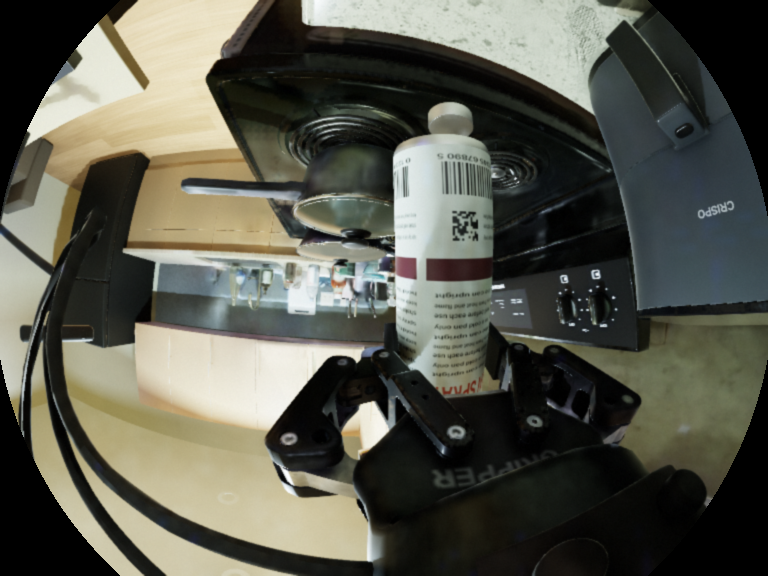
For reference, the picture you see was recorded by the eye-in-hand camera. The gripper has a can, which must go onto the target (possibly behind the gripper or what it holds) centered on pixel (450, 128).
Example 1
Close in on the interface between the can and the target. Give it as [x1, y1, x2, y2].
[320, 80, 570, 330]
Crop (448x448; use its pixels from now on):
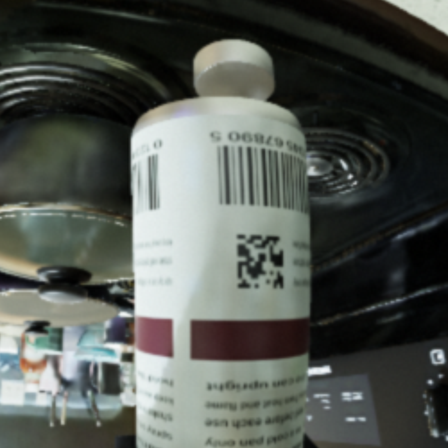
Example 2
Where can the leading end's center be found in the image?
[217, 124]
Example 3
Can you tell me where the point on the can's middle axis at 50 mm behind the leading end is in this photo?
[222, 284]
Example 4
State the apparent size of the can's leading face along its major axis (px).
164 px
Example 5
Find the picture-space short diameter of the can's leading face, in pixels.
51 px
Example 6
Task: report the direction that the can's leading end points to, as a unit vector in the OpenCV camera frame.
[-0.02, -0.98, -0.19]
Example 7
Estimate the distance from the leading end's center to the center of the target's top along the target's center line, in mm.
15 mm
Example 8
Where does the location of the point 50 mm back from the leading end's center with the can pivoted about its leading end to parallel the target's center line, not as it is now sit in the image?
[219, 277]
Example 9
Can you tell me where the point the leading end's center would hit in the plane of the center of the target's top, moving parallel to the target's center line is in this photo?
[215, 87]
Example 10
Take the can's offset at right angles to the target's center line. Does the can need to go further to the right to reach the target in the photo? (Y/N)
Y
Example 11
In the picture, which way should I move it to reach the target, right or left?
right
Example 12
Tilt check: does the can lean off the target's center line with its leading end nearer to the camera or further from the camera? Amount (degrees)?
nearer, 16°
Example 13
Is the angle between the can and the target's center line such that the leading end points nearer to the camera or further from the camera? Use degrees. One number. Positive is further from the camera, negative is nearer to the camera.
-16
